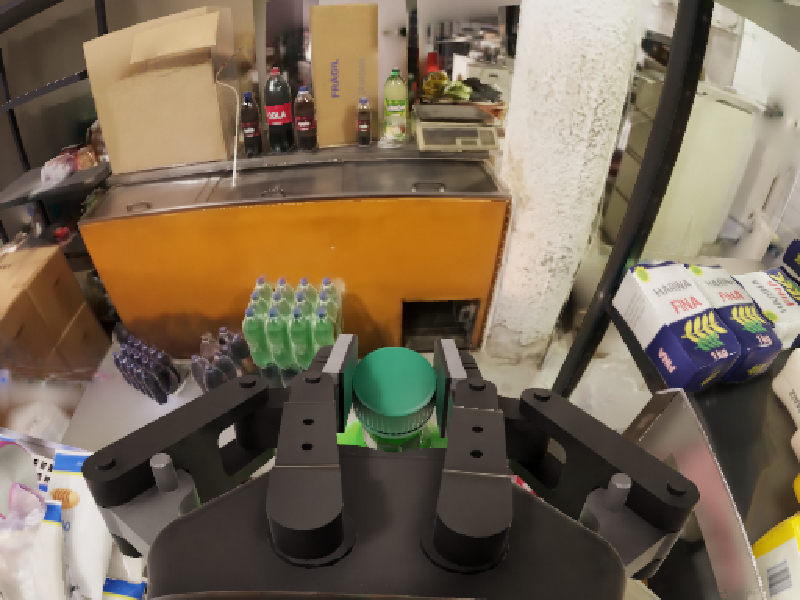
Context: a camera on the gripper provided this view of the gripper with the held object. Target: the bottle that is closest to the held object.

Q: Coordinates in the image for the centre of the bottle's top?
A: [394, 420]
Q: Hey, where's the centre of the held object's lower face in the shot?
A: [393, 402]
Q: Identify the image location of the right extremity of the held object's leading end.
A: [434, 402]
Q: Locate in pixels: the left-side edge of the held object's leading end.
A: [352, 400]
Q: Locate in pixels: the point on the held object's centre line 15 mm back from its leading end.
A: [394, 380]
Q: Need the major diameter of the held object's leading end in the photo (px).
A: 81 px
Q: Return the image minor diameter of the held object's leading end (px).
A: 69 px
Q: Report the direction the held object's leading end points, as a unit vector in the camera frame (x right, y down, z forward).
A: [-0.03, 0.71, 0.70]
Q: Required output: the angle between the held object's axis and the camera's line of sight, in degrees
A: 31°
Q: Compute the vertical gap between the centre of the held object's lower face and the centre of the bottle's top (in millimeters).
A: 12.9 mm
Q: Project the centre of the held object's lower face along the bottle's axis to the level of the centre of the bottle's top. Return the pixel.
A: [393, 419]
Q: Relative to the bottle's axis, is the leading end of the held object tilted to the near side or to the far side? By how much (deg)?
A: far side, 4°
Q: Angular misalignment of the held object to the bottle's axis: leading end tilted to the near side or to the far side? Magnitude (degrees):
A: far side, 4°
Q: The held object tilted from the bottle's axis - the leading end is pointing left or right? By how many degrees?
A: left, 1°
